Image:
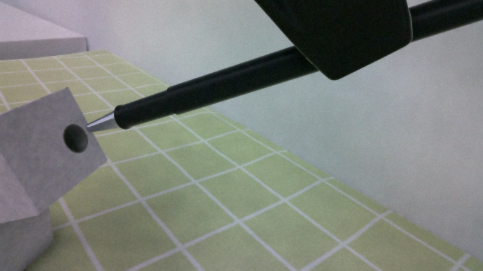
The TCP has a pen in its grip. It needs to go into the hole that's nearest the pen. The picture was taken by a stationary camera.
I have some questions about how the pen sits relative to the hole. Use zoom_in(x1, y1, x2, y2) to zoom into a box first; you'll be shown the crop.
zoom_in(40, 70, 180, 210)
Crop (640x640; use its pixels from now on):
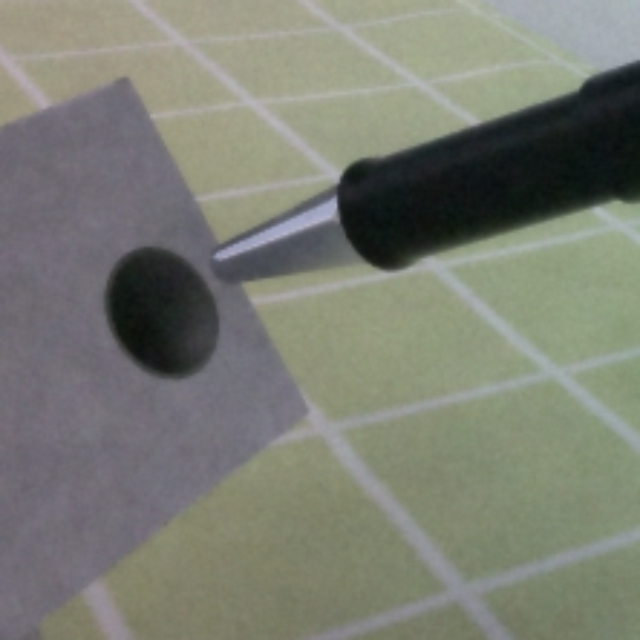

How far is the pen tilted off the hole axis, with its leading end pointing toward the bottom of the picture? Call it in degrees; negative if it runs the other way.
0

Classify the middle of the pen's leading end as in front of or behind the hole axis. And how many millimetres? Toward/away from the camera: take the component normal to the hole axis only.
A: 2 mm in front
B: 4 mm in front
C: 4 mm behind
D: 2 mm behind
B
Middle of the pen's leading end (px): (223, 265)
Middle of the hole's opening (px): (163, 313)
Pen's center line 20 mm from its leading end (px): (428, 200)
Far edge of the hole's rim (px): (208, 298)
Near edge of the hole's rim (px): (115, 329)
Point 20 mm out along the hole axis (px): (349, 254)
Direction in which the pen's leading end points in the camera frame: [-0.91, 0.23, 0.36]
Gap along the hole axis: 12 mm
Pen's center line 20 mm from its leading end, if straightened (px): (425, 199)
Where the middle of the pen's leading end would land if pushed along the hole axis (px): (116, 300)
